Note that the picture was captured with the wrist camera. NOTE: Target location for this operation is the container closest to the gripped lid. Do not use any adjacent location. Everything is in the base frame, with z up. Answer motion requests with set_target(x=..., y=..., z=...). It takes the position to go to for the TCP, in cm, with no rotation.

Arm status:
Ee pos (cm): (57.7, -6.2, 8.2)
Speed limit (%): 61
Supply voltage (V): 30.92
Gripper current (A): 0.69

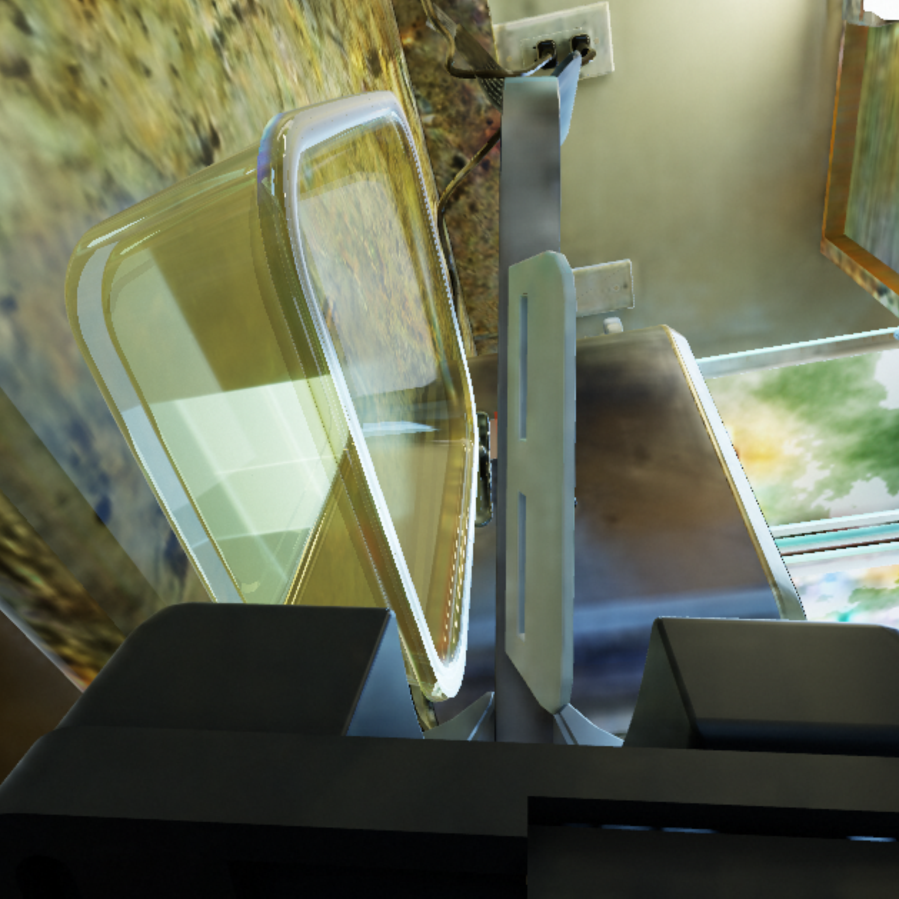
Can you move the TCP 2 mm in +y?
set_target(x=57.7, y=-6.0, z=8.2)
